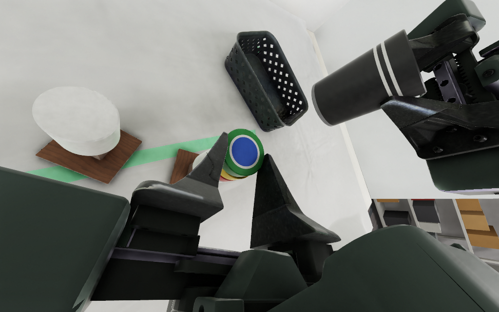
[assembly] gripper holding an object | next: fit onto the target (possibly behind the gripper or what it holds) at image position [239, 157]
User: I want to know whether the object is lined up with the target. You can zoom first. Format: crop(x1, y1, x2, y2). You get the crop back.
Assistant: crop(180, 110, 280, 210)
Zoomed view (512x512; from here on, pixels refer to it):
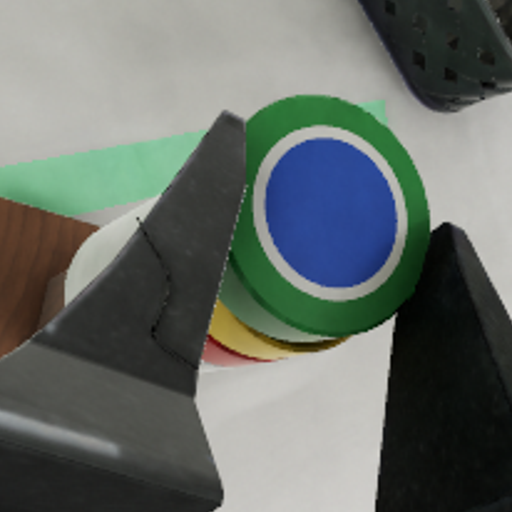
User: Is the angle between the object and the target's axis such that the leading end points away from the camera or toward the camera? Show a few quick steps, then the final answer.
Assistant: Leading end at [297, 226]
10 mm back along its center line: [325, 215]
If it were straight, that would be at [330, 213]
The difference has a component of 5.8 px toward the camera
At about 4.65 px/mm, that's 5.8 / 4.65 = 1.2 mm
Its tail end leans asin(1.2 / 10) = 7° that way, so its leading end points away from the camera
Answer: Away
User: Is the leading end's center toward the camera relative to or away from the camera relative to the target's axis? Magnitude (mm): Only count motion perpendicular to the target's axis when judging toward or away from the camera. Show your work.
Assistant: Leading end at [297, 226], target at [302, 240]
Gap along the axis ≈ 2.9 mm
Pushed straight on, it lands at [288, 230]
Its miss has a component of 9.6 px toward the camera
Scale that way ≈ 4.47 px/mm
Offset = 9.6 / 4.47 = 2.1 mm
Answer: Toward, 2.1 mm
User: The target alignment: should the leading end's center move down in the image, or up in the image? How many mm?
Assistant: Down, 2.5 mm
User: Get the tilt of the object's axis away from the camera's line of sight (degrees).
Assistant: 30°
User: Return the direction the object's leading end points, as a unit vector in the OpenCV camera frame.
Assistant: [-0.52, 0.18, 0.84]
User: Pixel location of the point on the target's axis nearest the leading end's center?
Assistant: [311, 236]
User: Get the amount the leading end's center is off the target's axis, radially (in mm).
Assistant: 3.3 mm
